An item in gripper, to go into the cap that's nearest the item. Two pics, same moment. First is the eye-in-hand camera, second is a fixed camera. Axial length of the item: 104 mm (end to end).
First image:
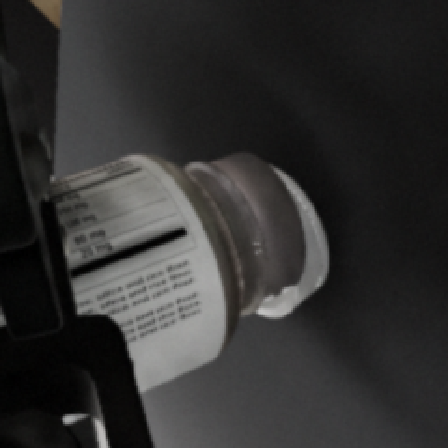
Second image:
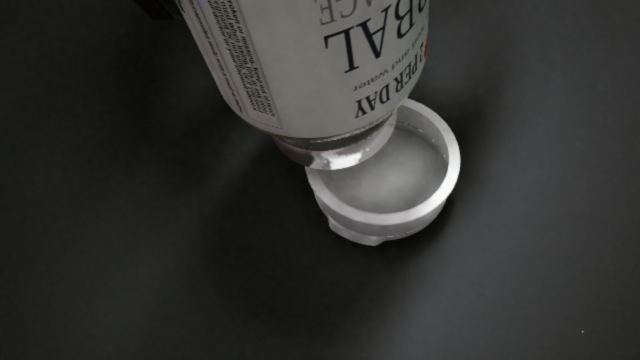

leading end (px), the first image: [259, 222]
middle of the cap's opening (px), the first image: [244, 248]
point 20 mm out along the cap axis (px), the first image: [182, 281]
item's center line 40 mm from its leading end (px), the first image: [112, 280]
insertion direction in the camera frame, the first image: [0.87, -0.40, 0.28]
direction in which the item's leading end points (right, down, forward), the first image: [0.91, -0.31, 0.28]
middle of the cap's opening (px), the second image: [381, 154]
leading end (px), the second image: [332, 113]
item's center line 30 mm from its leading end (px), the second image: [315, 37]
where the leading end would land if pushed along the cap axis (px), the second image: [332, 119]
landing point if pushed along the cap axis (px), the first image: [267, 218]
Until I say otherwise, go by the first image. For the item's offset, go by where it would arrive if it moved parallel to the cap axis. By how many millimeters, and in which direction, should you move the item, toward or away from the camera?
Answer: 17 mm away from the camera
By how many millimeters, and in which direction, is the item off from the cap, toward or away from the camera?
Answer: 17 mm toward the camera
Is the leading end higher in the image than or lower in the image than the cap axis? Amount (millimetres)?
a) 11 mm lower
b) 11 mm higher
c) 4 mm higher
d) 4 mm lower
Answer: c
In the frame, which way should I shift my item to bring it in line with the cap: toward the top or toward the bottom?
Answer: bottom
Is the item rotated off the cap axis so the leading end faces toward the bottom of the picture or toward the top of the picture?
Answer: down
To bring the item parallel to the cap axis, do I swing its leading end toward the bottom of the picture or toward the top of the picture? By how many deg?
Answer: up, 5°
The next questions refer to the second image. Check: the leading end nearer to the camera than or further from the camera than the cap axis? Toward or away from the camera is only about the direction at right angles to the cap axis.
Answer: further
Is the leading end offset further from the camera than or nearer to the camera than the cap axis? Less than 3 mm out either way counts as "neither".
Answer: further
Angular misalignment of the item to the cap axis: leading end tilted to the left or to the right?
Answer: right
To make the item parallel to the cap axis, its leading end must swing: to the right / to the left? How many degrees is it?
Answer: left, 5°
